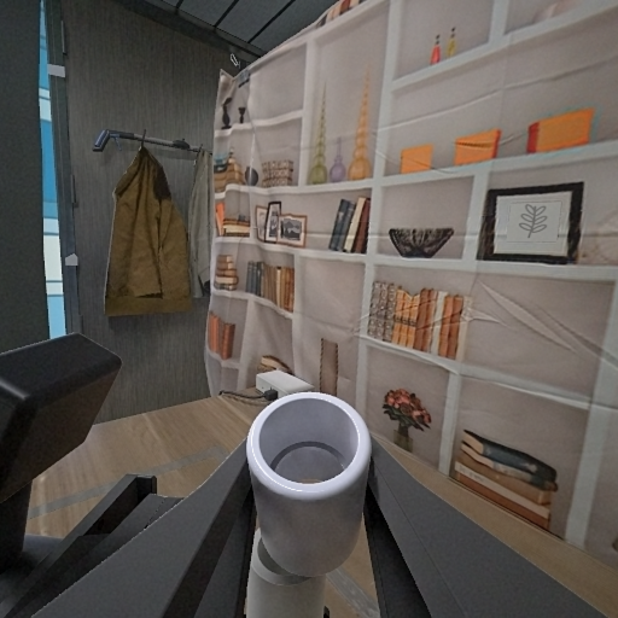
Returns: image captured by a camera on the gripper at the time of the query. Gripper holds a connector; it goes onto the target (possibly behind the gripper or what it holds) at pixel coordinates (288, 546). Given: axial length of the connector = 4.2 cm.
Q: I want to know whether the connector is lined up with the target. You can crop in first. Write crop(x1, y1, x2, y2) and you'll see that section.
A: crop(150, 318, 450, 618)
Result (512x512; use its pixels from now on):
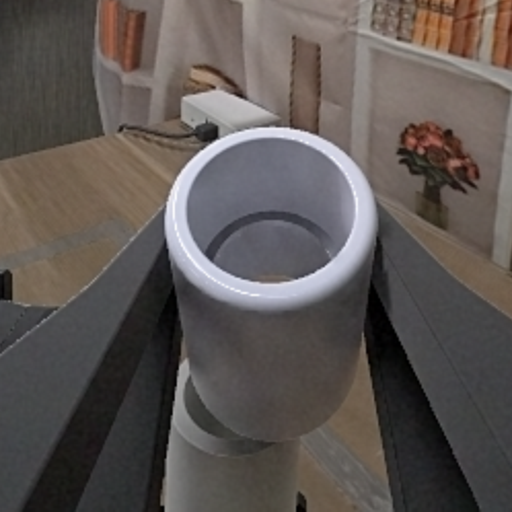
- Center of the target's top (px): (235, 390)
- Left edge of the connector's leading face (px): (188, 339)
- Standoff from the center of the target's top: 8.5 mm
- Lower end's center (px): (273, 340)
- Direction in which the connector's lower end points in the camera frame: [0.01, 0.85, 0.53]
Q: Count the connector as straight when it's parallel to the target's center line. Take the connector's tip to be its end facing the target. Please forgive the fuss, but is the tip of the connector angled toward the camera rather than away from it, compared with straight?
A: No
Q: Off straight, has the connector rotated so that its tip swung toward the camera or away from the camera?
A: Away from the camera
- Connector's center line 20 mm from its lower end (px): (272, 282)
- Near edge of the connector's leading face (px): (273, 444)
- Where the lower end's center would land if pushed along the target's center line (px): (271, 379)
